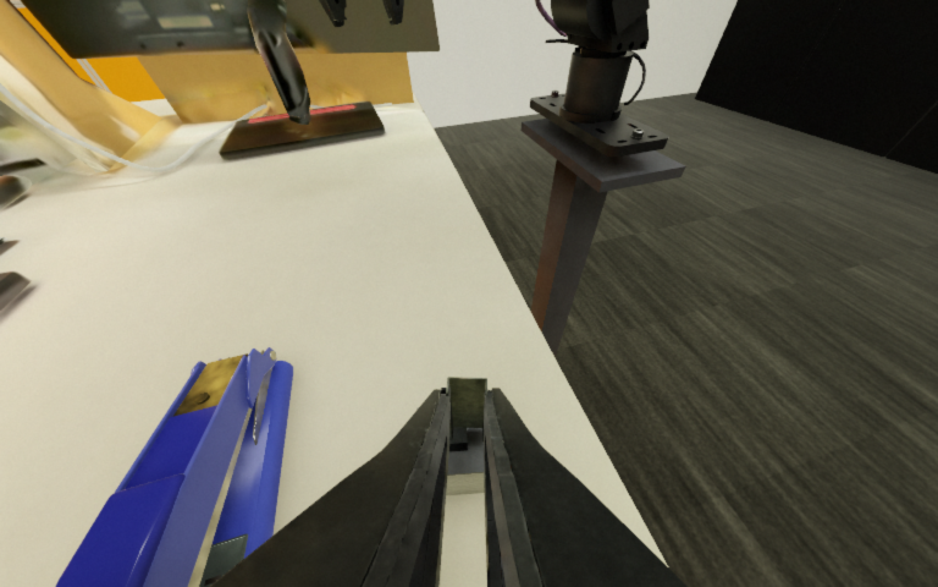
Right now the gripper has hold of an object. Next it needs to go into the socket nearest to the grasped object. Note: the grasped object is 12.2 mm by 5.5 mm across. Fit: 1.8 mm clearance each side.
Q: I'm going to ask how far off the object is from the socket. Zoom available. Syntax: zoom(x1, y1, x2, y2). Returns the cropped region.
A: zoom(400, 360, 550, 510)
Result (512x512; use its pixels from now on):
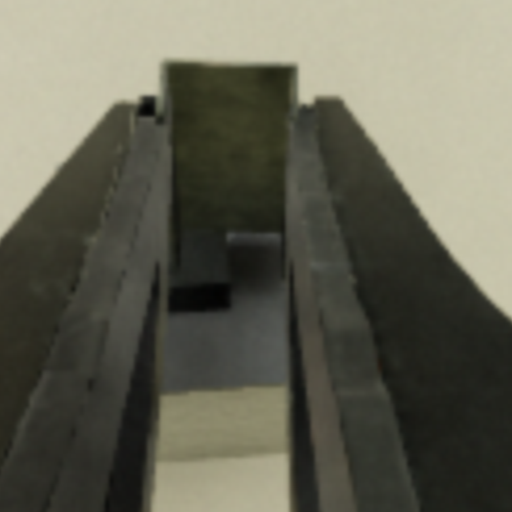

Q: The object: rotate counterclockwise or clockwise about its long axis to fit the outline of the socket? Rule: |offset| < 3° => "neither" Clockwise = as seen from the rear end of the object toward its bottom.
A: counterclockwise

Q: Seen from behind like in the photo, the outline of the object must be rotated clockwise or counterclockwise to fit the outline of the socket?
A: counterclockwise

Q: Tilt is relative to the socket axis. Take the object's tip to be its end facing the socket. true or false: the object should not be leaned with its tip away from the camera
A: false

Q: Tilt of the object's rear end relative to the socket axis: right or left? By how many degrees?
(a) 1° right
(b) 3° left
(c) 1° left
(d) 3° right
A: d

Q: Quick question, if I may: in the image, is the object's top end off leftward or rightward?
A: It is off 3° rightward.

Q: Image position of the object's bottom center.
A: [230, 252]

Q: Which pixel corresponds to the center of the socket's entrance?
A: [157, 270]

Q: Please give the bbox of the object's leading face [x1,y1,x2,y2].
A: [173, 226, 286, 281]

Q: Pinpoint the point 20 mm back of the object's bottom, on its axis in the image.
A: [229, 165]

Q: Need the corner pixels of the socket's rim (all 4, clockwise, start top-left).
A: [88, 234], [226, 224], [230, 309], [85, 320]

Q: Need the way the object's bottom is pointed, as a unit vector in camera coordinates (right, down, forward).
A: [0.00, 0.74, 0.67]

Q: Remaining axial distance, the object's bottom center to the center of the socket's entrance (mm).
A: 3 mm

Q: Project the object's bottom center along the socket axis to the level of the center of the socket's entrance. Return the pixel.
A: [232, 262]
